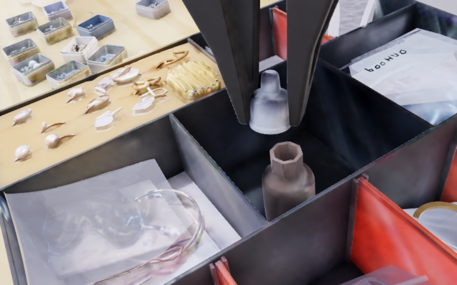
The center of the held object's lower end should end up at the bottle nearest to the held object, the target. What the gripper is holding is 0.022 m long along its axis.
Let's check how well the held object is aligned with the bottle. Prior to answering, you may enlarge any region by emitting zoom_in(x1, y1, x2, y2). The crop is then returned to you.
zoom_in(190, 30, 340, 180)
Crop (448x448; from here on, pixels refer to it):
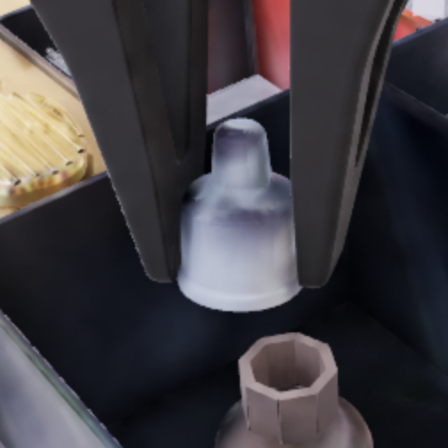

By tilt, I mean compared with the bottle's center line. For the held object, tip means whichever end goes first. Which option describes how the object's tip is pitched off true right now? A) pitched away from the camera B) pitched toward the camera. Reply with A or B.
B

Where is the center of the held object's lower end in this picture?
(239, 281)

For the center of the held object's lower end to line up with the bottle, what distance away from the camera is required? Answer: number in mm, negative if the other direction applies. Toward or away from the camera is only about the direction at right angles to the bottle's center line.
-9.9

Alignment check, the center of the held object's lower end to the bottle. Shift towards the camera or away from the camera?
Towards

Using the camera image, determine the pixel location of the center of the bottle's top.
(287, 365)

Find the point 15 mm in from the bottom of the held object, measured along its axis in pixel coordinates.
(239, 176)

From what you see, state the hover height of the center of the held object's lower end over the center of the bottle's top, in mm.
6.4

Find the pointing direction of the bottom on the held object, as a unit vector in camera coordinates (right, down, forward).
[0.05, 0.86, 0.51]

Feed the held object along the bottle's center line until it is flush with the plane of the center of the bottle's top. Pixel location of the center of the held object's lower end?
(242, 317)

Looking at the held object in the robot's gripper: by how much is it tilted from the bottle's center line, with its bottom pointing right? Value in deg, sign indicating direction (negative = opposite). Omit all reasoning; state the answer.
-3.8

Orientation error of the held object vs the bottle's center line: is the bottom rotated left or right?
Left

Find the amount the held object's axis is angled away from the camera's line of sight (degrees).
61.8

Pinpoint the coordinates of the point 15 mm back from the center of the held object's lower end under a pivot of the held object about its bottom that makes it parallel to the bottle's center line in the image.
(232, 188)

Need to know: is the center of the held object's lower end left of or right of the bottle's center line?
Left

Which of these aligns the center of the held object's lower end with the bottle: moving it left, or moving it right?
Right
